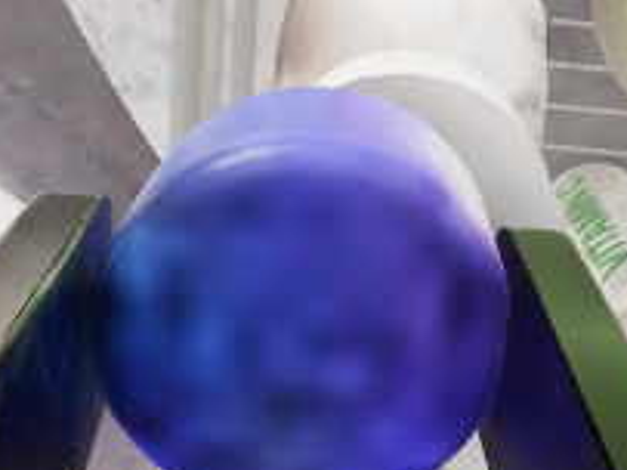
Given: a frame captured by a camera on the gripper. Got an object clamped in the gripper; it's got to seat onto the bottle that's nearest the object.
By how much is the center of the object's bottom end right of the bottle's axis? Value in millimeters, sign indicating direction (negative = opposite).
-9.1

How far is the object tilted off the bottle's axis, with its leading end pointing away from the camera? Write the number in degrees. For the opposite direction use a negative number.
-5.1

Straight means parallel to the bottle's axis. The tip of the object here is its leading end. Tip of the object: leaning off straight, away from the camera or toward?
Toward

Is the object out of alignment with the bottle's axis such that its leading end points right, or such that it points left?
Left

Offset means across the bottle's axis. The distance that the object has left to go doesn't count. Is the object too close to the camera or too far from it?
Too far

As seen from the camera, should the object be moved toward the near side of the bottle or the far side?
near
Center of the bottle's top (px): (397,234)
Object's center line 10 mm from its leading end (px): (305,314)
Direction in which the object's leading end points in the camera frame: [-0.01, -0.41, 0.91]
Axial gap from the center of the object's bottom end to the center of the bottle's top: 5.2 mm
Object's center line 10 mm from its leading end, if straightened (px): (300,305)
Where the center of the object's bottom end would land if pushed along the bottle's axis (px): (315,245)
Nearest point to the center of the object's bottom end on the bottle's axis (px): (397,252)
